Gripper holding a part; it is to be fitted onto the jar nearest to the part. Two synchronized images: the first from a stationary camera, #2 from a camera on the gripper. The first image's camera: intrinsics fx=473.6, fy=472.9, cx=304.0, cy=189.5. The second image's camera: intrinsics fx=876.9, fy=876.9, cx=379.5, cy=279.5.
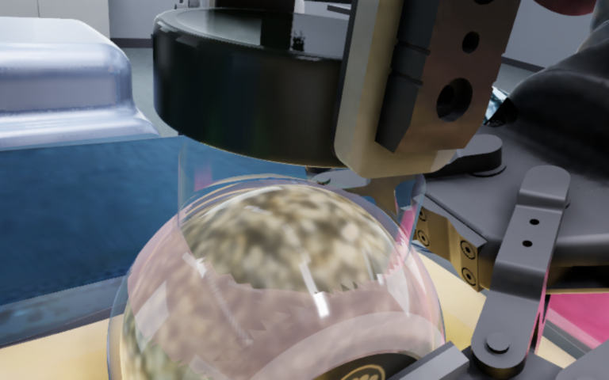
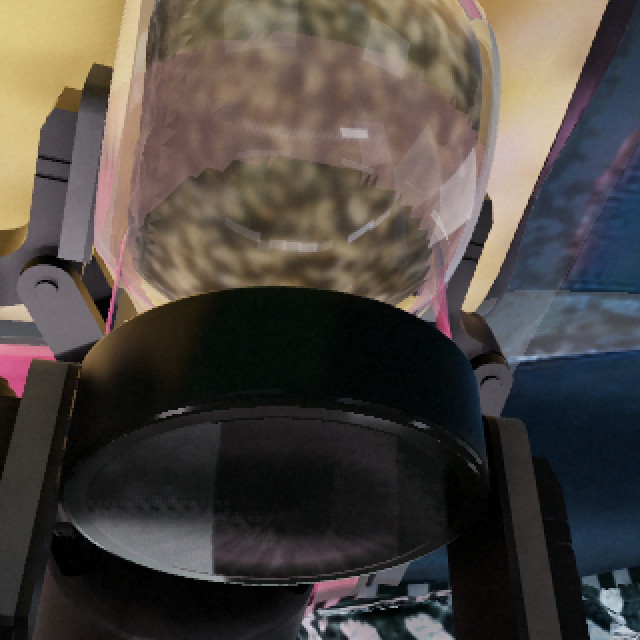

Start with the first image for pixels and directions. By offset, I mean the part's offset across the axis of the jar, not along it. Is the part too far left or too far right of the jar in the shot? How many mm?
Left, 2.7 mm
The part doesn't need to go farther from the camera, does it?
Yes, it does.
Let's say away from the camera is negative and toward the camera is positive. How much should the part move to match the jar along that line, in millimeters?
-1.9 mm
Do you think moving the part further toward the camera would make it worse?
Yes
